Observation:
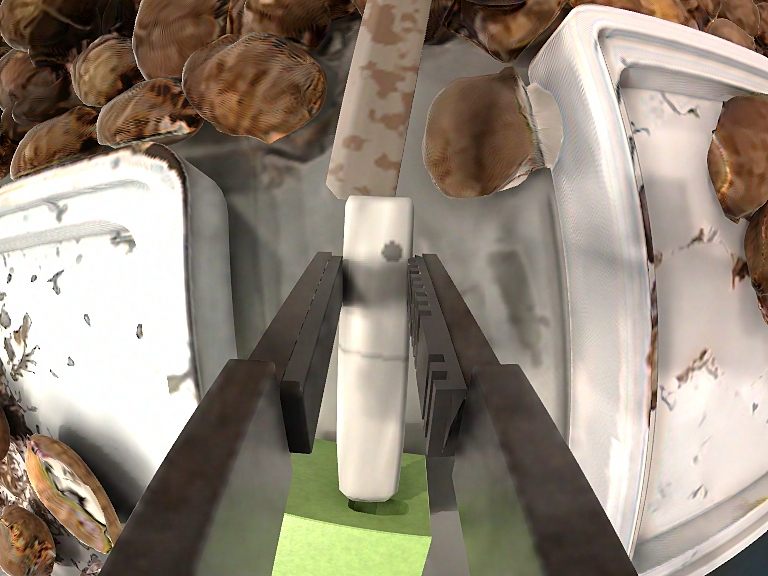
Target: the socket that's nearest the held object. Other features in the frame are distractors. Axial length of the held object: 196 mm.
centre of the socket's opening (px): (378, 506)
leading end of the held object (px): (368, 497)
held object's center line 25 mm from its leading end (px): (370, 443)
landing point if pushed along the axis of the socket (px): (367, 501)

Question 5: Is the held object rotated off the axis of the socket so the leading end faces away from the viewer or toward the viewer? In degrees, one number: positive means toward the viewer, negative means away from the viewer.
-12.7

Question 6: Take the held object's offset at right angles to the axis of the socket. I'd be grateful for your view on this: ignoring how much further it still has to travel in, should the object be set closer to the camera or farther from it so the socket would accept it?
closer

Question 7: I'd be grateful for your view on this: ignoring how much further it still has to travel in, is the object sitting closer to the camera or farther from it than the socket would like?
farther

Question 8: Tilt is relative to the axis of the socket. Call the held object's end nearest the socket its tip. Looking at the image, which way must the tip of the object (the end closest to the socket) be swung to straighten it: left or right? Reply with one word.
left

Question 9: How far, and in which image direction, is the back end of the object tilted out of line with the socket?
3.7° to the left
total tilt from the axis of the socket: 13.2 deg
